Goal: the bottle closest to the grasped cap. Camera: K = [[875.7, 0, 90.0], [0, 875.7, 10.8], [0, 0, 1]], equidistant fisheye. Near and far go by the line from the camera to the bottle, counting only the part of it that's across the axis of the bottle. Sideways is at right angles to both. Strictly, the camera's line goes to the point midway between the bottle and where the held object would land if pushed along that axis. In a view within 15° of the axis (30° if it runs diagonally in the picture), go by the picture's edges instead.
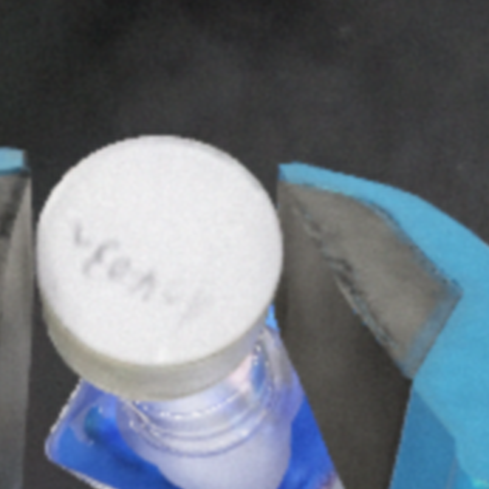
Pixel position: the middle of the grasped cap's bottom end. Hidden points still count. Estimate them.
(155, 291)
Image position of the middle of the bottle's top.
(182, 345)
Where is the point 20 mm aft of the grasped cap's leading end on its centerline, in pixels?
(158, 253)
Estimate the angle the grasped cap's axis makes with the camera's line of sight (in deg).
18 degrees
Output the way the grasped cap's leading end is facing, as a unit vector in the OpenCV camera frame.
[0.05, 0.59, 0.81]
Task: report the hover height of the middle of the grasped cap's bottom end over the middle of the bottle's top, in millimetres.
33.4 mm
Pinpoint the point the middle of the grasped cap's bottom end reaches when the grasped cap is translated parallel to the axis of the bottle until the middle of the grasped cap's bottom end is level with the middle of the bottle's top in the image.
(182, 345)
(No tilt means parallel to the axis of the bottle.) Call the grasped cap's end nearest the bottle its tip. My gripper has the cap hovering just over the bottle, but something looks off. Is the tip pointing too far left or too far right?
Too far left.
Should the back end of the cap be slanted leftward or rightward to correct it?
It should be slanted leftward.
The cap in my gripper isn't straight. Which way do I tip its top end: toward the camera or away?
Away from the camera.
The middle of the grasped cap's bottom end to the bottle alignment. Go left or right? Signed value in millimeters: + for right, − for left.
-0.1
